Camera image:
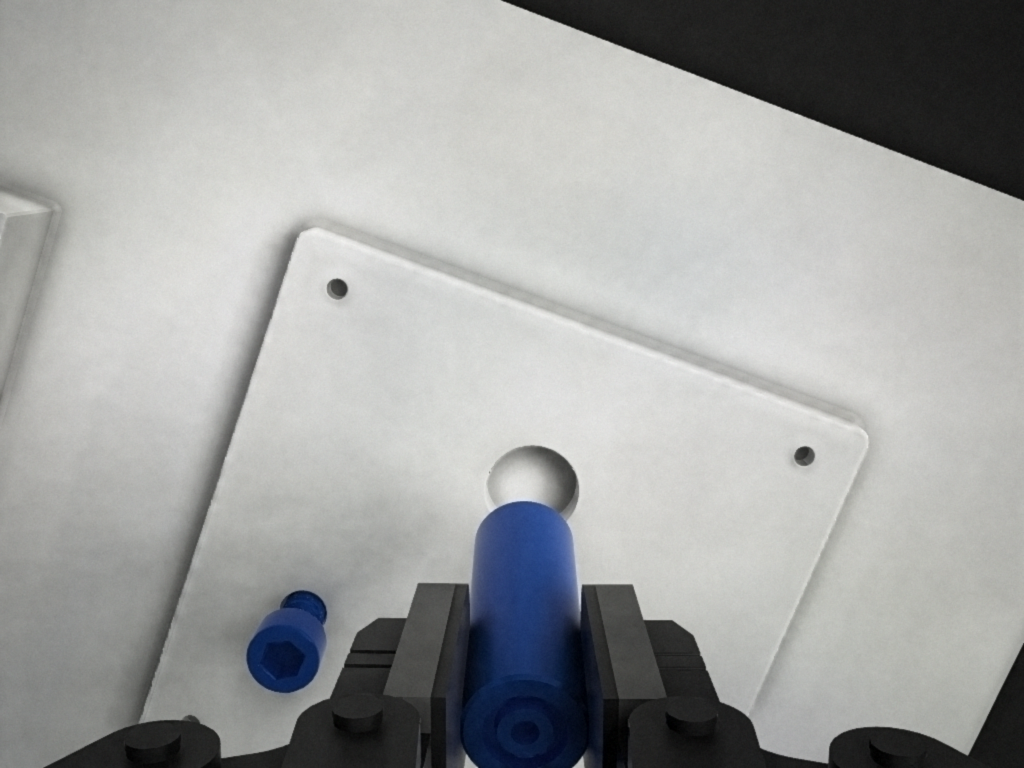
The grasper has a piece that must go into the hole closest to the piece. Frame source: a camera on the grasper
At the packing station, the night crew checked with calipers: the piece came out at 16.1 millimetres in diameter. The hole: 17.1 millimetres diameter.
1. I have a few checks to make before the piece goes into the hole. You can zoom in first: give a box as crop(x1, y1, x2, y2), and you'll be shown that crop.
crop(300, 340, 700, 740)
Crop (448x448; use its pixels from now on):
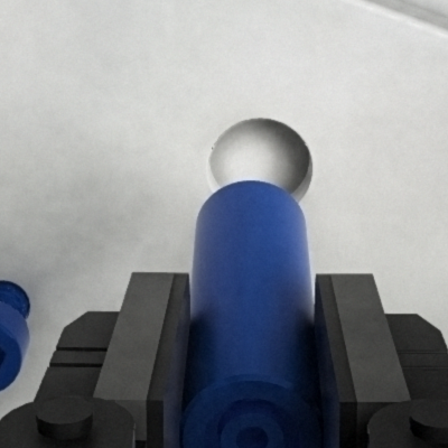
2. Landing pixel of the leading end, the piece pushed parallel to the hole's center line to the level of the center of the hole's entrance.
[250, 174]
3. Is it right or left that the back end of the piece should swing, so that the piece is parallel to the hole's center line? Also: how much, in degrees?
0 degrees
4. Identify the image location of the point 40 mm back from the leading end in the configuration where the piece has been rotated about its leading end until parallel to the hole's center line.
[252, 349]
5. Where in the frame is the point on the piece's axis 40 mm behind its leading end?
[252, 390]
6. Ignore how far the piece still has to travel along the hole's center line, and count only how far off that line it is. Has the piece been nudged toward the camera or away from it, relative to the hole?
Away from it
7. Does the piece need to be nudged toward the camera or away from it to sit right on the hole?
Toward it
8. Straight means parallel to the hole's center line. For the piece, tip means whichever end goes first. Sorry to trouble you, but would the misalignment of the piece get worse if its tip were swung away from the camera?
No
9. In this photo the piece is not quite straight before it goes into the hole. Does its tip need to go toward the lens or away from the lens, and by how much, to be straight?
Away from the lens, 8°
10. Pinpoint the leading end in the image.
[250, 229]
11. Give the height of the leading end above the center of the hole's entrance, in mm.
26.3 mm
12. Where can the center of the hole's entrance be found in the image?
[259, 169]
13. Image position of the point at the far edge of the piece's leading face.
[252, 278]
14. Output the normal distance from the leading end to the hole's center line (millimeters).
1.8 mm
